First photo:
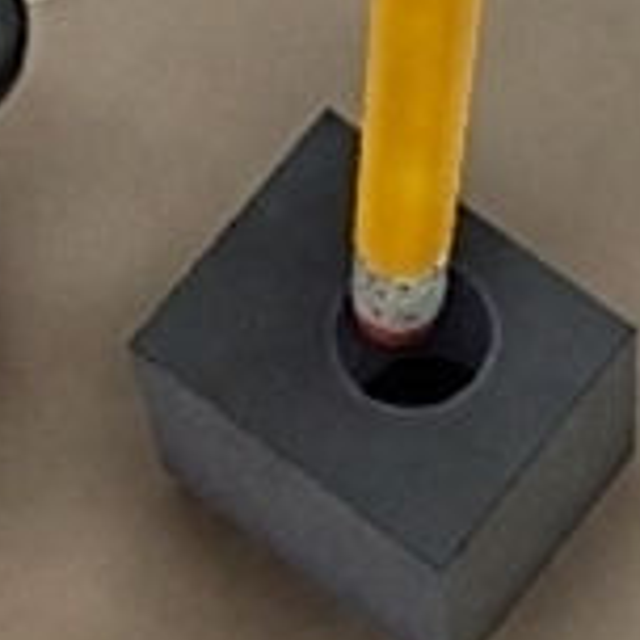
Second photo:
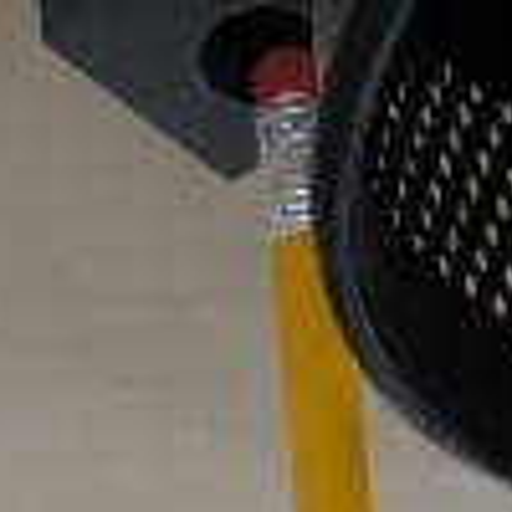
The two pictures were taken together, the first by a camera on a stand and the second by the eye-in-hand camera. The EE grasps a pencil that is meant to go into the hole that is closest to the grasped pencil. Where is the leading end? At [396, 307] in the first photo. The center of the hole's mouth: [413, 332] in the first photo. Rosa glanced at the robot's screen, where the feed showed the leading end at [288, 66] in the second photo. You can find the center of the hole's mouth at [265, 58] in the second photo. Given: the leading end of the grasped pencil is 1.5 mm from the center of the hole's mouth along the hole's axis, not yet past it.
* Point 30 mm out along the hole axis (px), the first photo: [399, 207]
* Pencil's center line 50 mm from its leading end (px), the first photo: [419, 76]
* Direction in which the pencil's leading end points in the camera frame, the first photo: [-0.14, 0.42, 0.89]
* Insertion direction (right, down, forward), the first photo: [-0.07, 0.41, 0.91]
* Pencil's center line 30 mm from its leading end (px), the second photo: [321, 395]
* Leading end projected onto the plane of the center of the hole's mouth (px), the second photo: [286, 51]
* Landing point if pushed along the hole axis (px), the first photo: [397, 313]

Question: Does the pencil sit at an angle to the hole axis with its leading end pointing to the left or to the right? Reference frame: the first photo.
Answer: Left

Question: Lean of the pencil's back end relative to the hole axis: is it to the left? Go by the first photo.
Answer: No

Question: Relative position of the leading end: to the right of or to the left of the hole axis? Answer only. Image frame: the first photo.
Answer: Left

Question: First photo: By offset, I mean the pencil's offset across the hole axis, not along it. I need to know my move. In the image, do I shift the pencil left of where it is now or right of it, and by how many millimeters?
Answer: Right of it, 1.1 mm

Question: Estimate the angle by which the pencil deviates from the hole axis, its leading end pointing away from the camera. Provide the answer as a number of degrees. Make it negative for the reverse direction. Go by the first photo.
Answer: 0

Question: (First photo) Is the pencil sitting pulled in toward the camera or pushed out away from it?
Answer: Pushed out away from the camera, 1.9 mm.

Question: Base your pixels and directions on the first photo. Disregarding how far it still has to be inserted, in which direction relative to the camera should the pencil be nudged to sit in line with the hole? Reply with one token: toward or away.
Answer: toward
